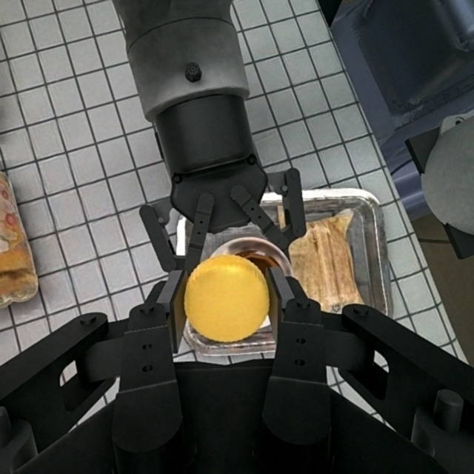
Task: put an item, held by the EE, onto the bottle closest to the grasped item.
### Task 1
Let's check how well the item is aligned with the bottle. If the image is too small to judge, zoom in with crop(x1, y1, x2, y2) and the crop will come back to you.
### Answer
crop(110, 150, 340, 380)
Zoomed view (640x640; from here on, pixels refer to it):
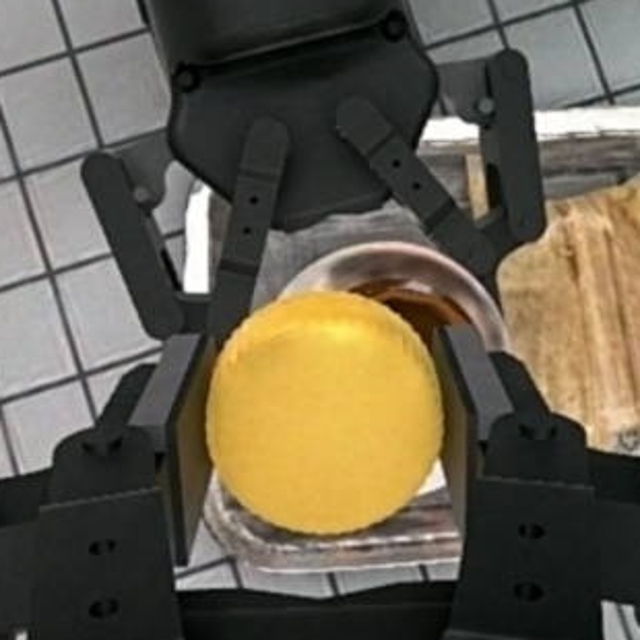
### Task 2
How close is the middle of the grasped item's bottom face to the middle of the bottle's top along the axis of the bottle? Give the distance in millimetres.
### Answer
Can't tell exactly from nearly end-on: about 14 to 33 mm. A side view would settle it.
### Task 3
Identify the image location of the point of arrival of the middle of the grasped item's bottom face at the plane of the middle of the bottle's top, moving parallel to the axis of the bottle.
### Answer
x=323, y=390
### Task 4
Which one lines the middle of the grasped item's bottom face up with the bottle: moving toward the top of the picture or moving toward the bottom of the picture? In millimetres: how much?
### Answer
2.9 mm up
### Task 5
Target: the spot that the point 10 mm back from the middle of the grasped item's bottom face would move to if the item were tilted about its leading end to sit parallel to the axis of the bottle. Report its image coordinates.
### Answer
x=325, y=400
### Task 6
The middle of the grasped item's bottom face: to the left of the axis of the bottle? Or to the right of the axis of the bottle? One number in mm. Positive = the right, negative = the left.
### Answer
-15.5
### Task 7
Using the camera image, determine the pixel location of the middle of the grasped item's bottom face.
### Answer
x=325, y=396
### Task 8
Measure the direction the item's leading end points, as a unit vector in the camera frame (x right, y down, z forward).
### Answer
[-0.03, -0.27, 0.96]
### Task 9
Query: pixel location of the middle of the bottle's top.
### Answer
x=402, y=375
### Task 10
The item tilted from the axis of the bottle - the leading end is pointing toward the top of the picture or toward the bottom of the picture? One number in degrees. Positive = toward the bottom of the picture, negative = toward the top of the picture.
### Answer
-22
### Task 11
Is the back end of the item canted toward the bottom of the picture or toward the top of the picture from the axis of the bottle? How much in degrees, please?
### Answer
22° down
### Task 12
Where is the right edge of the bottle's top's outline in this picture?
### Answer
x=487, y=375
